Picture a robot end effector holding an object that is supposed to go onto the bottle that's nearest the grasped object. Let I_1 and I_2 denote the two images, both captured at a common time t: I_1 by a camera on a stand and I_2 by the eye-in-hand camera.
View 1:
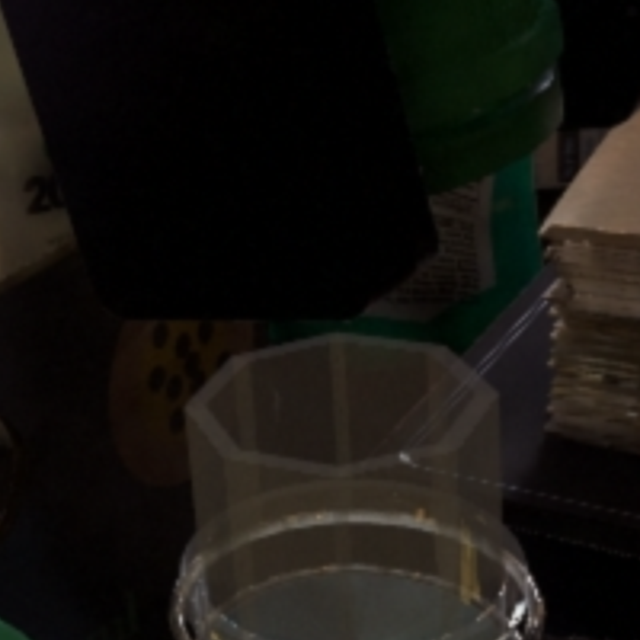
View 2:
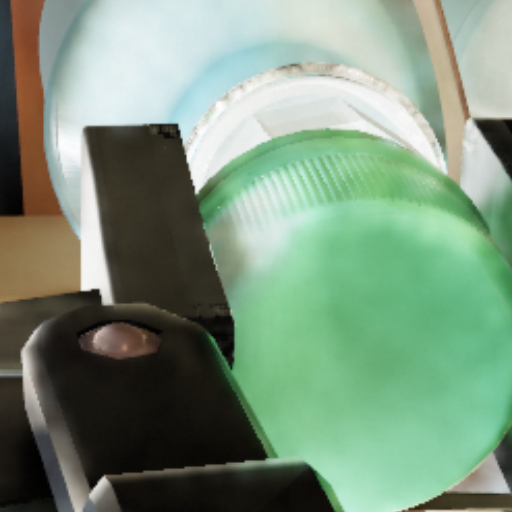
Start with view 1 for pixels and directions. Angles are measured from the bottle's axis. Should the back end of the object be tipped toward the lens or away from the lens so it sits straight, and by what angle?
Toward the lens, 3°

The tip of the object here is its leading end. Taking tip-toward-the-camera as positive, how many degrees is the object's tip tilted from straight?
3 degrees

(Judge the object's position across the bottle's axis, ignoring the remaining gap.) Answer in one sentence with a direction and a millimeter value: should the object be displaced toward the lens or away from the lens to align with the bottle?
It should be displaced 3 mm toward the lens.

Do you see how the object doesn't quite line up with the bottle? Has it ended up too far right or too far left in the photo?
It's ended up too far right.

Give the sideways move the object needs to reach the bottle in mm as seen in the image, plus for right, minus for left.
-3 mm

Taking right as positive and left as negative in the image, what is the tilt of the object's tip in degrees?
7°

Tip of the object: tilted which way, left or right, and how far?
7° to the right
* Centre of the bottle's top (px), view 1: (336, 400)
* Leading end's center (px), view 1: (362, 149)
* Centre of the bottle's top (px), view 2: (337, 238)
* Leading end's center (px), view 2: (318, 278)
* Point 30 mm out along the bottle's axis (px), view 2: (398, 318)
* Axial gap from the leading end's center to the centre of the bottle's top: 18 mm
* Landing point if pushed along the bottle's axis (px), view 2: (290, 234)
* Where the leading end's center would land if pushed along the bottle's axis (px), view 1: (375, 377)

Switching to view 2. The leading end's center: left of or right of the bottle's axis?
Left

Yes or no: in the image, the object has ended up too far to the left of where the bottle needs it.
Yes

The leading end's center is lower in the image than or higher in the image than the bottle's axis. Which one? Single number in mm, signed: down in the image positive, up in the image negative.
0
